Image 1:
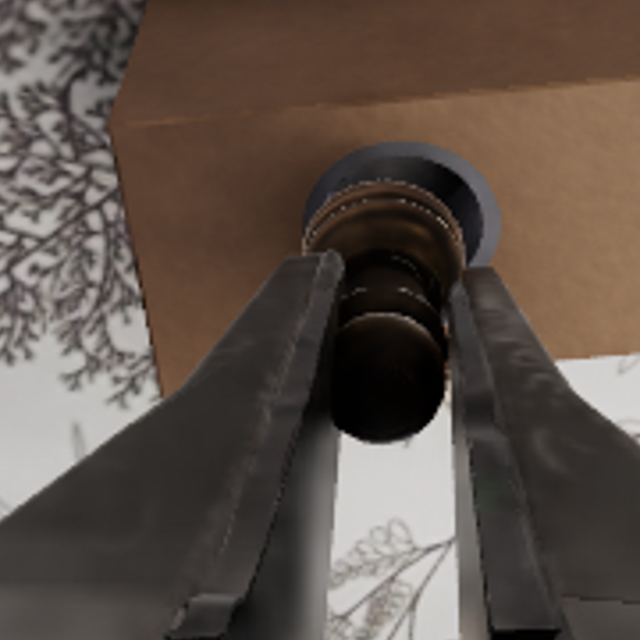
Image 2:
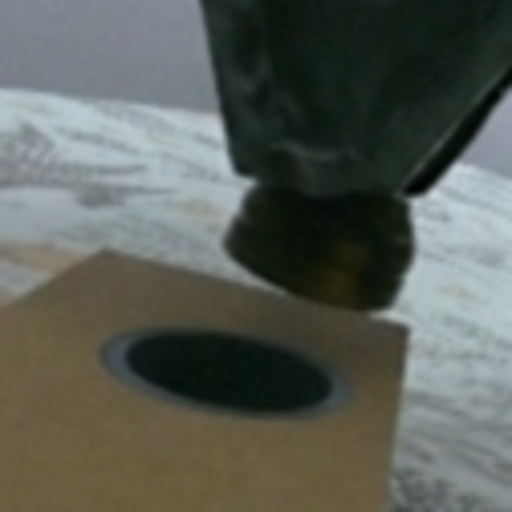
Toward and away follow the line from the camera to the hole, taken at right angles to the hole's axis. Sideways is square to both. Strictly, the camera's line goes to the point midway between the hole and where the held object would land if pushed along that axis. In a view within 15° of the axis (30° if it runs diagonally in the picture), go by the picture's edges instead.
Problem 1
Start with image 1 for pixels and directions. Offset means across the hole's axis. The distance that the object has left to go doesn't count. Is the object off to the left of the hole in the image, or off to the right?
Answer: It's off to the left.

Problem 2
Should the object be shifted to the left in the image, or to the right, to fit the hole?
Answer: It should be shifted to the right.

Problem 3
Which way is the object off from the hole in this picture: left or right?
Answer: left

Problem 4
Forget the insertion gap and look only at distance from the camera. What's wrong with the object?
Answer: Too close to the camera.

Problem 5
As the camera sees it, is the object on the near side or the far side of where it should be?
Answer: the near side

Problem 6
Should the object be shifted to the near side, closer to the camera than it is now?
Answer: No

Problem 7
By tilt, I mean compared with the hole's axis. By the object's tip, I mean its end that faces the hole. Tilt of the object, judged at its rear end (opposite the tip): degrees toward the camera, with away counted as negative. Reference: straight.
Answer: 7°
